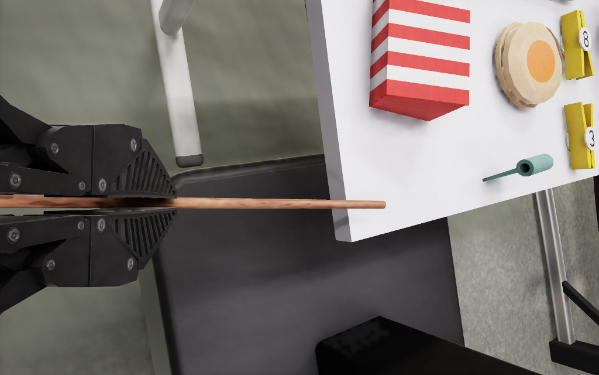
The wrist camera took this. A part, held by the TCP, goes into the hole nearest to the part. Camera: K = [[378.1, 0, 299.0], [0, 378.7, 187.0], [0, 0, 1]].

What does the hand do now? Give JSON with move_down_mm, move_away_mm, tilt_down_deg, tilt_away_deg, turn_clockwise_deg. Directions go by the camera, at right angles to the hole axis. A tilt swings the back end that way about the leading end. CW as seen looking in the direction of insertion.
{"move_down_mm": 4.1, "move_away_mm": -4.3, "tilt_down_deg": 15, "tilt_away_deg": -12, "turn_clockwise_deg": 0}
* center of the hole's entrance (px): [524, 168]
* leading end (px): [384, 204]
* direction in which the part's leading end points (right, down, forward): [0.96, 0.02, 0.27]
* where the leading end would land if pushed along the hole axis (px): [518, 164]
